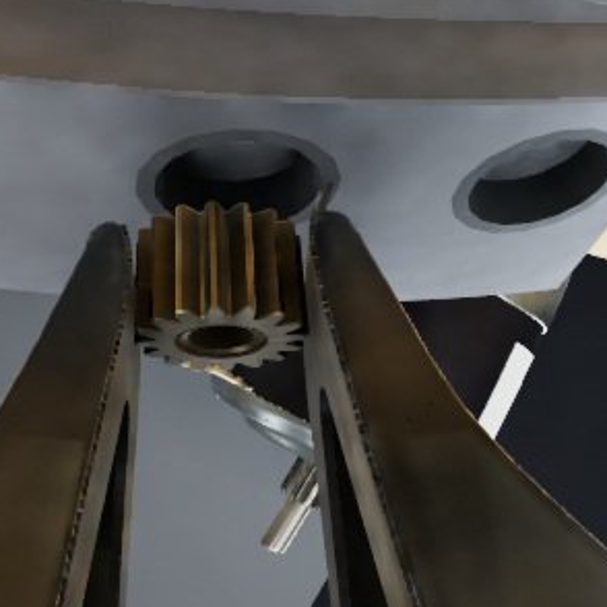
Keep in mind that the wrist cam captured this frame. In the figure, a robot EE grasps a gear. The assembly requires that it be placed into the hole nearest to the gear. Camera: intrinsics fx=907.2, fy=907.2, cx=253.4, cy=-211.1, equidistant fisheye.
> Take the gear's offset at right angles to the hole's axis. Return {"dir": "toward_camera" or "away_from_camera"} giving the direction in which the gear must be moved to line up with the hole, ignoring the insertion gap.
{"dir": "away_from_camera"}
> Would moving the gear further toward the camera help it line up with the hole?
No
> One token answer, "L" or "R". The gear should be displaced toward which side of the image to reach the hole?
R
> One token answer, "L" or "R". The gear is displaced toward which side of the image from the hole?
L
